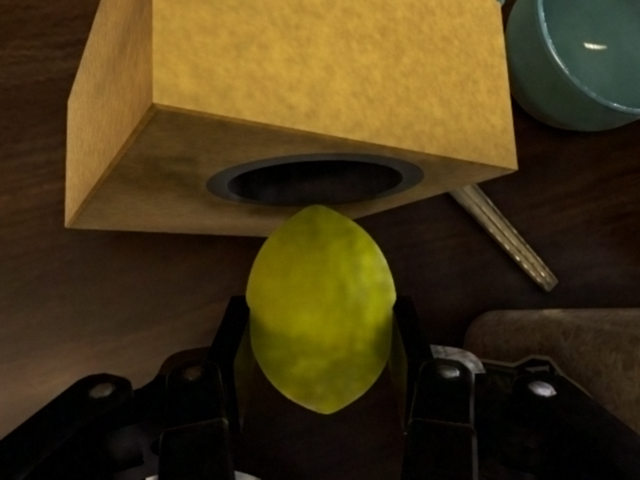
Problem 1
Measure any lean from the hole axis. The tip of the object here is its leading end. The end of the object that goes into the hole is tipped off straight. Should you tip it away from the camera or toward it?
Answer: away

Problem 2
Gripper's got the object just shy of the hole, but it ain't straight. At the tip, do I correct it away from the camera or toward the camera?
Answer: Away

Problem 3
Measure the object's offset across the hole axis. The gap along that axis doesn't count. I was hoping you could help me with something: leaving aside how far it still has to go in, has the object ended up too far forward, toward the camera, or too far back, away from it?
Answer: back

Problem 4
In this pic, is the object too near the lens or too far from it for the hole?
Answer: Too far

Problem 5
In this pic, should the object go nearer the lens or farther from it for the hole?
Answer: Nearer
